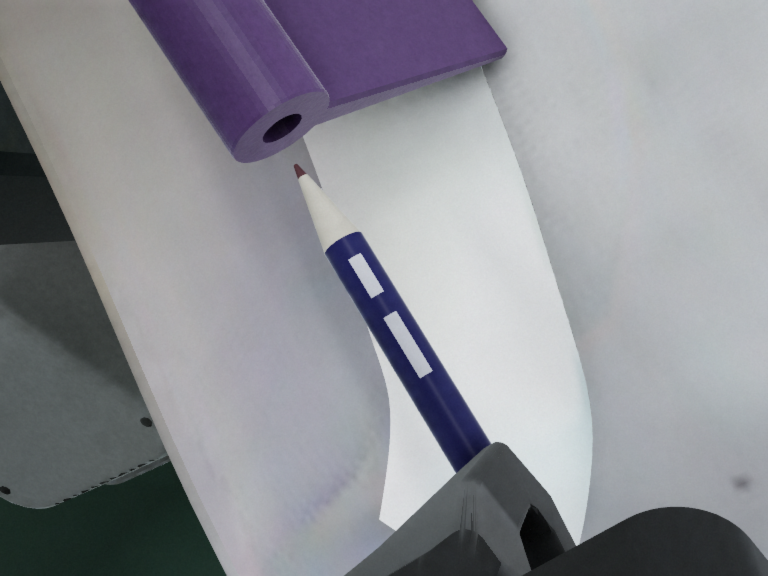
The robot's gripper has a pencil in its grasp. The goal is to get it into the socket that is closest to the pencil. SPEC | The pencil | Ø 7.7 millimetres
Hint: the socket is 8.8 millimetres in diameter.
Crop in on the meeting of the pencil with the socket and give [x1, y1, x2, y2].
[220, 60, 450, 290]
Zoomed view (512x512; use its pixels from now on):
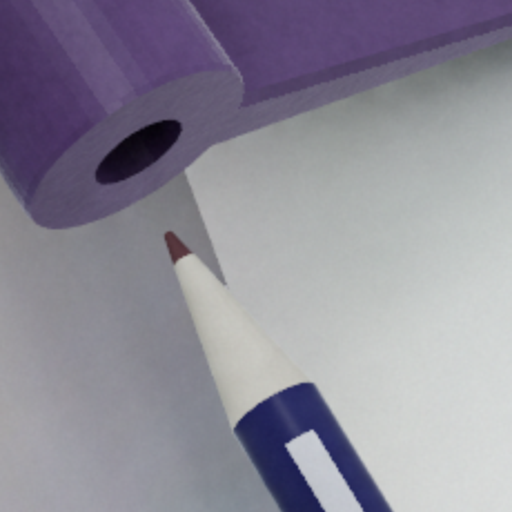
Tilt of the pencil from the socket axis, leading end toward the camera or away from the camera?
Away
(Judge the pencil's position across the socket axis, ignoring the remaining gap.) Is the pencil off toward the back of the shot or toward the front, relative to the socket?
Toward the front
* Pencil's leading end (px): [166, 231]
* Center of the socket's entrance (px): [138, 152]
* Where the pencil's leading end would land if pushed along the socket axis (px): [108, 145]
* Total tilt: 5°
